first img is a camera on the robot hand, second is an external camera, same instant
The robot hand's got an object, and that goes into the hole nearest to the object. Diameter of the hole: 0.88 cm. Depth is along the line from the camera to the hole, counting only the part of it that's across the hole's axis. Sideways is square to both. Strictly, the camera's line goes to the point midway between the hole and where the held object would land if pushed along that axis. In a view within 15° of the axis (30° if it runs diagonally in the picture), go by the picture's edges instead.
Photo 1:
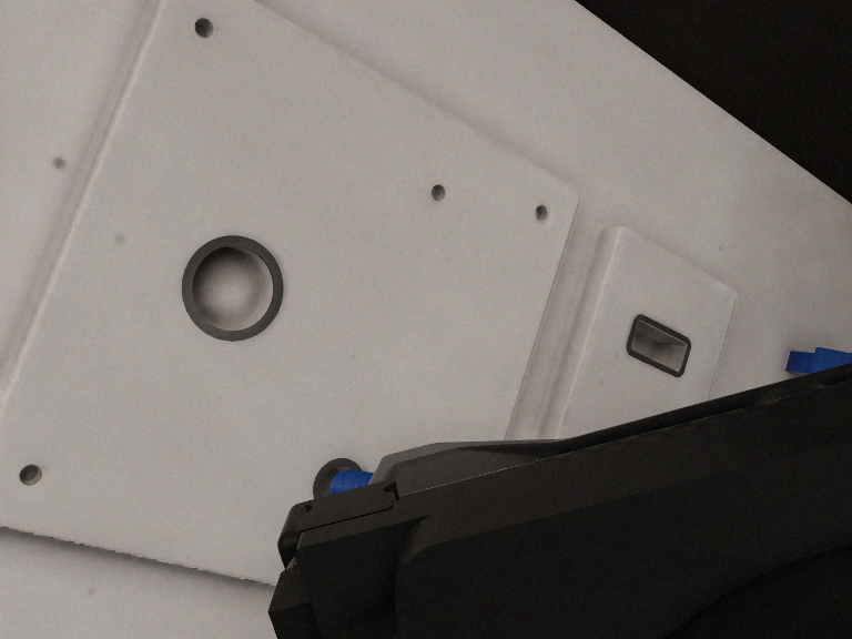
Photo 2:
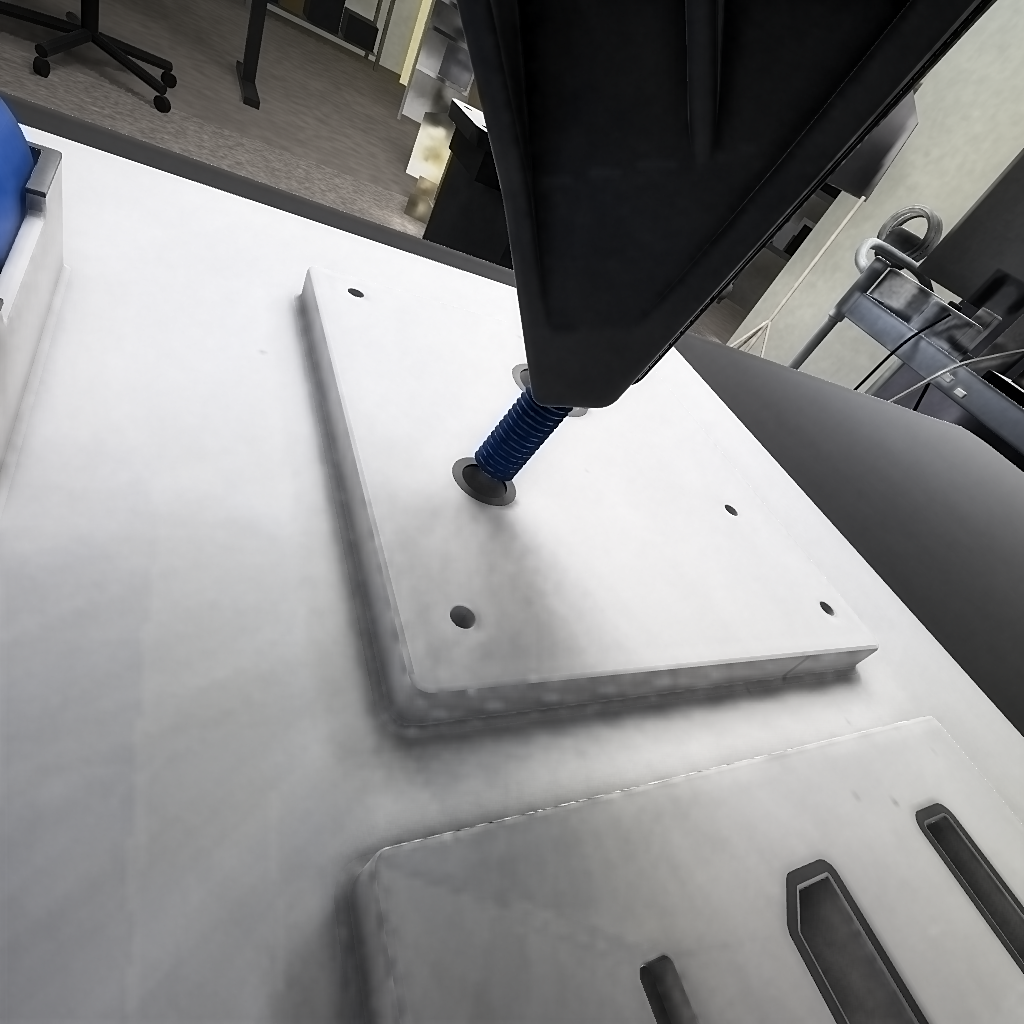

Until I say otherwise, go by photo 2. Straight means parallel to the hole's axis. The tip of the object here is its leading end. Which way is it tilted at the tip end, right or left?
left
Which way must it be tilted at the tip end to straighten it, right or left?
right
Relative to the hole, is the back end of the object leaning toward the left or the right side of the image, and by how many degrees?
Toward the right side, 8.6 degrees
